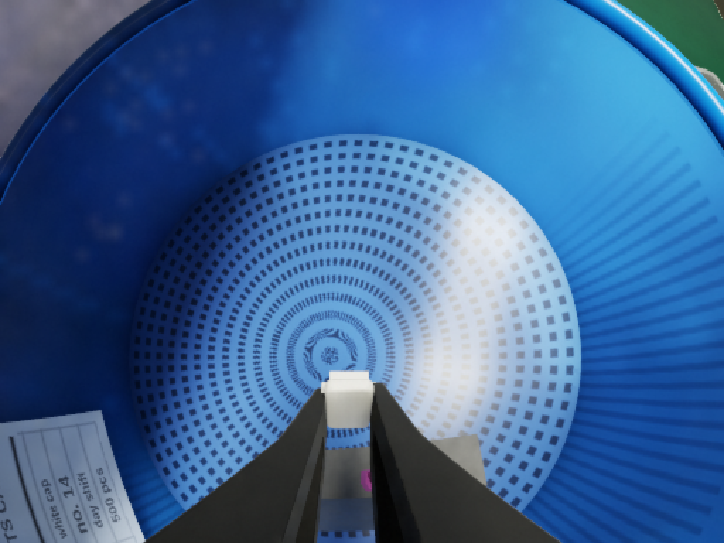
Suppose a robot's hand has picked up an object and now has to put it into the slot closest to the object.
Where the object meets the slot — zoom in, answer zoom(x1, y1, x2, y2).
zoom(270, 300, 470, 500)
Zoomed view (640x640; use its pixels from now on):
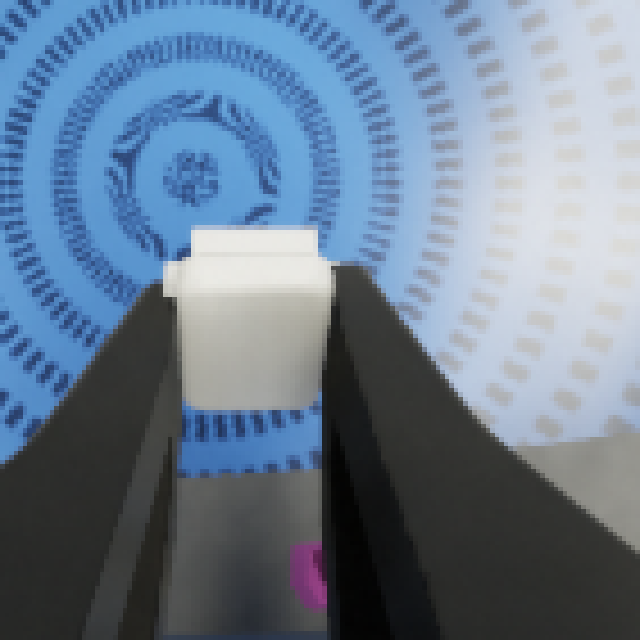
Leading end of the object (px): (249, 385)
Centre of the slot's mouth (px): (376, 571)
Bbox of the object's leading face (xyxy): [184, 357, 315, 414]
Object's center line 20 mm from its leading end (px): (253, 279)
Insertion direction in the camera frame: [0.20, 0.85, 0.49]
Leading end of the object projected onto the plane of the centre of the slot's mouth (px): (315, 548)
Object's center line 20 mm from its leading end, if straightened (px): (199, 255)
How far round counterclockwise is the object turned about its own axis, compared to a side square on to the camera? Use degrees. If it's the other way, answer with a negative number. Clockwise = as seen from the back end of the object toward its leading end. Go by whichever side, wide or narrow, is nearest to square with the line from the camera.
3
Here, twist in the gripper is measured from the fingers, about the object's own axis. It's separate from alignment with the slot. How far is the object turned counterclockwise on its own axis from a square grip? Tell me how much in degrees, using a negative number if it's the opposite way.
2
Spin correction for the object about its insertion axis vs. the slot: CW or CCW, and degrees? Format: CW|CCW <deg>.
CW 4
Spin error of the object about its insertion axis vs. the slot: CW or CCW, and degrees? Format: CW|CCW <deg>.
CCW 4
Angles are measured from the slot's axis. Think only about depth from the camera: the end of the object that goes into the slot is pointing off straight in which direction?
Away from the camera
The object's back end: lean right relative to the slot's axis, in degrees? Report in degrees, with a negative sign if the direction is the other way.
11
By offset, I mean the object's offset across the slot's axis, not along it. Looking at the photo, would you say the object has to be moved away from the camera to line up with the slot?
No
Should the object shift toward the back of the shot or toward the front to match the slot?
Toward the front
